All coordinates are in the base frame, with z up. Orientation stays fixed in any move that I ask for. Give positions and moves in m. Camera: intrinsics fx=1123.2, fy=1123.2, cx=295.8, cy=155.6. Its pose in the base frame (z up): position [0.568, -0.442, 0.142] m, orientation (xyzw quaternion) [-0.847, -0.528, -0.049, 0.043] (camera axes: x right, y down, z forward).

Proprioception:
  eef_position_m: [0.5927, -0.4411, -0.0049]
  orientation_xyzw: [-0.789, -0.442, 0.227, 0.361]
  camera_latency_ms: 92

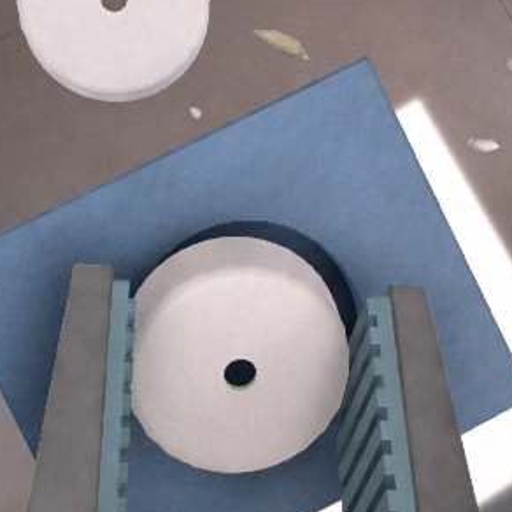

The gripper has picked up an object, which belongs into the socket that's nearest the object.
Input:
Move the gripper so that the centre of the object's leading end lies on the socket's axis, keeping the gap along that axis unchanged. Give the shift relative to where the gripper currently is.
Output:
[0.0020, 0.0021, 0.0000]

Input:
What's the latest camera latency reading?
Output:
92 ms

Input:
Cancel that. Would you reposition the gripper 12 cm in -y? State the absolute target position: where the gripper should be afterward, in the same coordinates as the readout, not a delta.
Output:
[0.5927, -0.5611, -0.0049]
